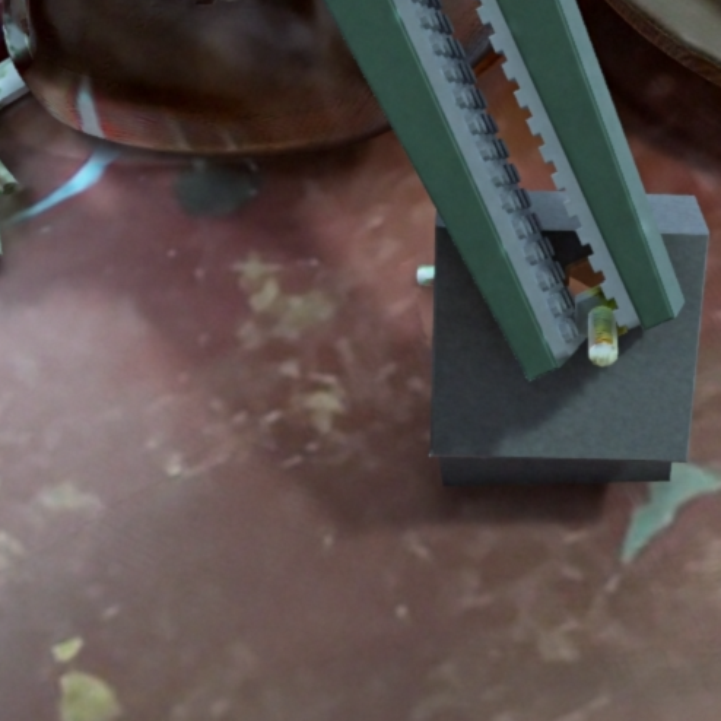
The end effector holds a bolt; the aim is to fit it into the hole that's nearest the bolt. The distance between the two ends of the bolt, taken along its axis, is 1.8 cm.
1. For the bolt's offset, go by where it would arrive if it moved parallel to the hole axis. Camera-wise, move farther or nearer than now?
Farther
